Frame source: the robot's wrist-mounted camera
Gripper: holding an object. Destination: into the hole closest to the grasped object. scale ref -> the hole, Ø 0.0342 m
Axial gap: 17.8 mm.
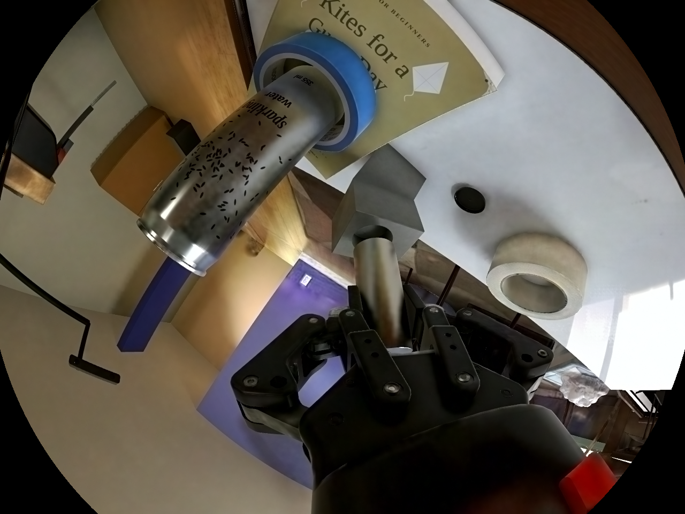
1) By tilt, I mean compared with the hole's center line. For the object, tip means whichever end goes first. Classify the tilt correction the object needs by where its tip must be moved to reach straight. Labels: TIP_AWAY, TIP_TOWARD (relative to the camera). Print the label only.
TIP_AWAY

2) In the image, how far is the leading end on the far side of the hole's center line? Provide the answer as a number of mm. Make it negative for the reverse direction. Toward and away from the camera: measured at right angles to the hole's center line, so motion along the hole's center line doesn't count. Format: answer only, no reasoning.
-7.2
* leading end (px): (374,251)
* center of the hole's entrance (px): (372,239)
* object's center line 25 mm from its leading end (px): (378,279)
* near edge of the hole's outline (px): (370,225)
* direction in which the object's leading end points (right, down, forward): [-0.04, -0.81, 0.58]
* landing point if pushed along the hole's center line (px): (371,233)
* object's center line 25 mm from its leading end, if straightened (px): (377,278)
